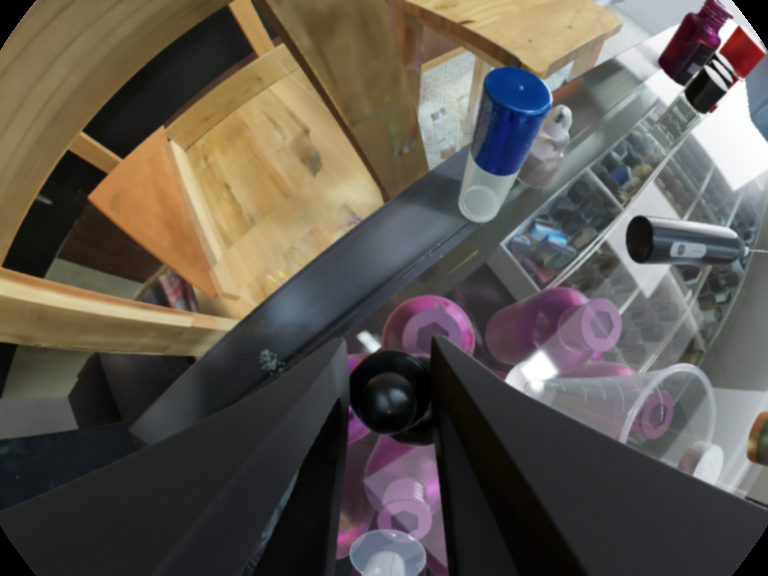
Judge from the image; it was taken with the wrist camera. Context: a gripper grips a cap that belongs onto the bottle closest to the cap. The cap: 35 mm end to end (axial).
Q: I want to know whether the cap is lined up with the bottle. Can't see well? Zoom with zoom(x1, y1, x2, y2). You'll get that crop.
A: zoom(280, 270, 460, 450)
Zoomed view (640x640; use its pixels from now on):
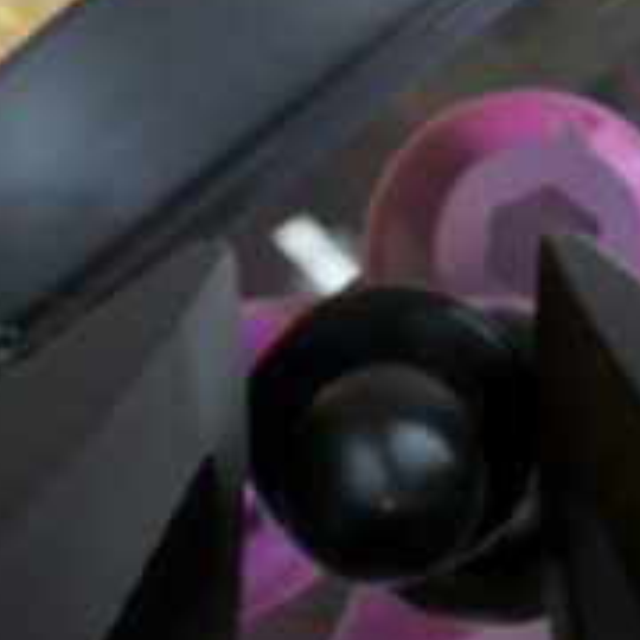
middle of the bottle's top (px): [489, 524]
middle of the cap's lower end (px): [395, 412]
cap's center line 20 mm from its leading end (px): [386, 455]
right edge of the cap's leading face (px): [530, 411]

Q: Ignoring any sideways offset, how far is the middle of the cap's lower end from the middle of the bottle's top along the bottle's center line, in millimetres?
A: Can't tell exactly when looking along the axis: roughly 0 to 7 mm. A side view would help.
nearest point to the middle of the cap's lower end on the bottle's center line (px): [488, 533]
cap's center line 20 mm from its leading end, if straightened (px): [366, 453]
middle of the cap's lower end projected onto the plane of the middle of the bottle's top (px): [399, 407]

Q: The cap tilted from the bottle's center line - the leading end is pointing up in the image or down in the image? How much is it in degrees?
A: 0°

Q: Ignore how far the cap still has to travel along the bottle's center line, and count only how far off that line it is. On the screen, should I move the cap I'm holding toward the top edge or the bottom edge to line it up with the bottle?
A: bottom

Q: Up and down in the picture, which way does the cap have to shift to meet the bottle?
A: Down

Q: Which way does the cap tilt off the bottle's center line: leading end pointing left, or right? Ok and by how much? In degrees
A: 4° left

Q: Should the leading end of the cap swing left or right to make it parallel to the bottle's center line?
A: right
